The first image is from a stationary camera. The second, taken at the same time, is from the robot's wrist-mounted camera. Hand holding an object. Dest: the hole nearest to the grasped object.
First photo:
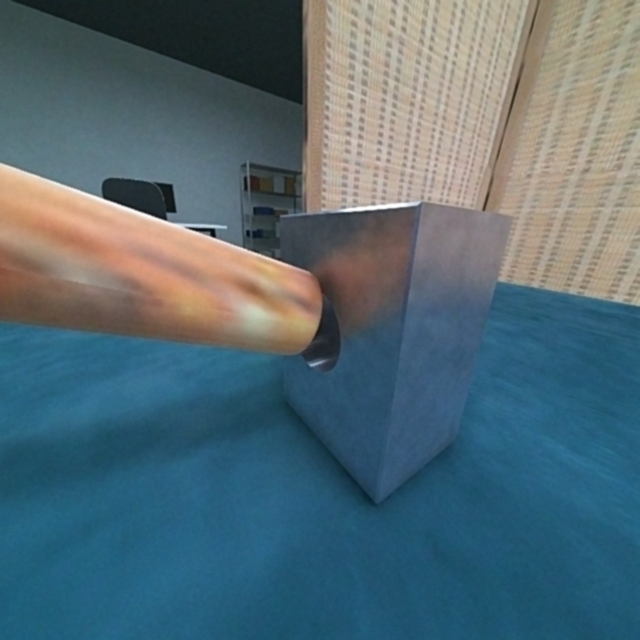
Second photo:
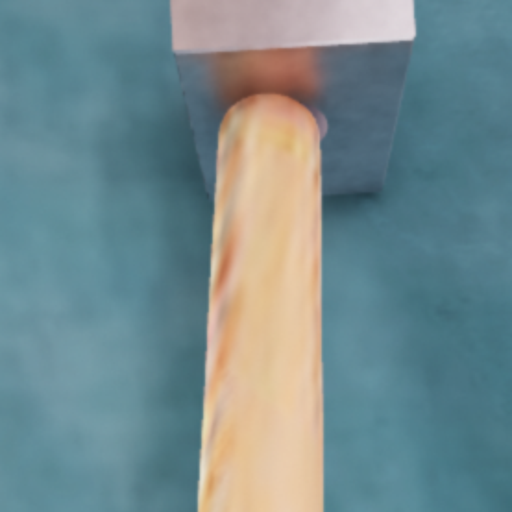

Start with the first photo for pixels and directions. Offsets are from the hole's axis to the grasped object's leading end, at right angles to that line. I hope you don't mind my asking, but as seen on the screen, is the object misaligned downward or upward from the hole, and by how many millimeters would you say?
Upward, 5.9 mm

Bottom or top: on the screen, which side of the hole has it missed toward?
top

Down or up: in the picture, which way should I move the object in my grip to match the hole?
down

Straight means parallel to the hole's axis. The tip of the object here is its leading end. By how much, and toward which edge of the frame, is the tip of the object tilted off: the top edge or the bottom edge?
20° toward the bottom edge

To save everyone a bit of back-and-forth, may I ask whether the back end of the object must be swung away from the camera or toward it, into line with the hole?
Away

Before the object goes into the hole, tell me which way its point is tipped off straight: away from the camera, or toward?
Away

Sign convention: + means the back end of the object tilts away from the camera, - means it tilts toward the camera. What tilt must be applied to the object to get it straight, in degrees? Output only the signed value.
+5
